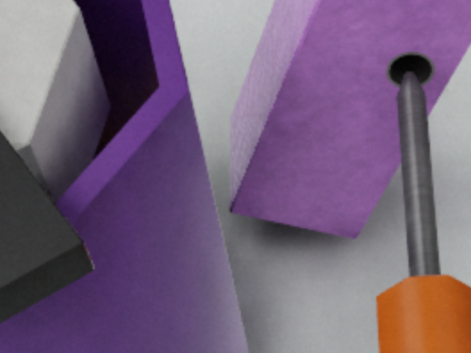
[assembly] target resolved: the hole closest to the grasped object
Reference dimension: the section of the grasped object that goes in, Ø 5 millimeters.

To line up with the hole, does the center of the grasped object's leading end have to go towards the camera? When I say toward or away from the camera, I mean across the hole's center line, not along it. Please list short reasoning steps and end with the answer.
Leading end at (409,73), hole at (410,70)
Gap along the axis ≈ 3.7 mm
Pushed straight in, it lands at (408,57)
Its miss has a component of 13.2 px towards the camera
Scale that way ≈ 4.37 px/mm
Offset = 13.2 / 4.37 = 3.0 mm
=> no
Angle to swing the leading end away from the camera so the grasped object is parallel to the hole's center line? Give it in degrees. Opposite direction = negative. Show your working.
Leading end at (409,73)
50 mm back along its center line: (428,327)
If it were straight, that would be at (426,317)
The difference has a component of 9.9 px away from the camera
At about 3.58 px/mm, that's 9.9 / 3.58 = 2.8 mm
Its tail end leans asin(2.8 / 50) = 3° that way, so its leading end points towards the camera
=> 3
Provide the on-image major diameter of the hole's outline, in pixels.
42
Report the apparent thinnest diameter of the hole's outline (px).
32
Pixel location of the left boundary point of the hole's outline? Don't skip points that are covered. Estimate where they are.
(389,72)
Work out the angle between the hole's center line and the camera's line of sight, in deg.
45
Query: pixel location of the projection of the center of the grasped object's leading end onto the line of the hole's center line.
(411,86)
